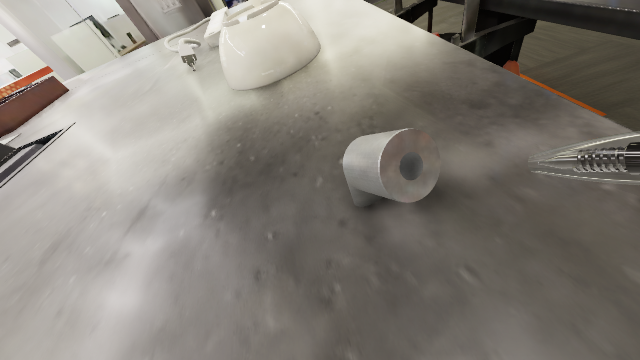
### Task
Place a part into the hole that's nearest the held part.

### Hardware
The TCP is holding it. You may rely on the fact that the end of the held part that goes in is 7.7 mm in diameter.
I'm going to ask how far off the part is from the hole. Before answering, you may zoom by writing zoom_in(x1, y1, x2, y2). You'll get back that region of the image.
zoom_in(300, 10, 640, 350)
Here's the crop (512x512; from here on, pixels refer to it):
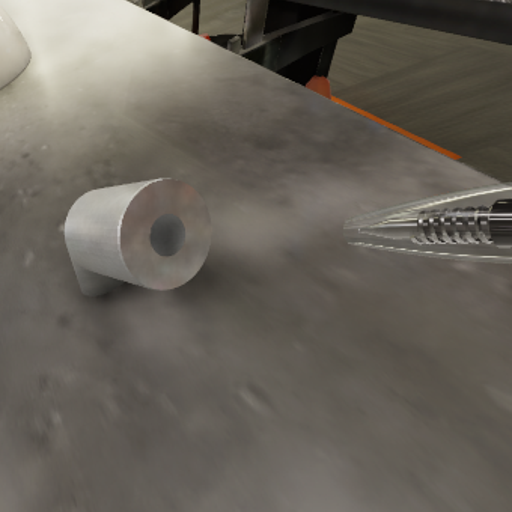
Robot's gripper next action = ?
Tilt the part's back end 5° down in the image and 3° toward the camera, pivoting on its leading end. Shift the part 2.1 mm down in the image and 1.2 mm away from the camera. Then slide it straight in.
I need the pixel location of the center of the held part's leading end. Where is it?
(351, 230)
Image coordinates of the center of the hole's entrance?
(167, 235)
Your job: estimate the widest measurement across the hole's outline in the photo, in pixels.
43
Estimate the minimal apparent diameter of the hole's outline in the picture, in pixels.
35
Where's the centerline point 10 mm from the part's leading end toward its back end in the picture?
(474, 224)
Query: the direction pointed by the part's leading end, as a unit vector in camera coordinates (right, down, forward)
[-0.36, -0.01, 0.93]
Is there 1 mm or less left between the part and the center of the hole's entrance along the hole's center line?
No
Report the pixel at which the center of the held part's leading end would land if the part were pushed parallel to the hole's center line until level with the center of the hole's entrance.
(164, 225)
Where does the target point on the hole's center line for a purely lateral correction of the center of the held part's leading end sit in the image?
(355, 247)
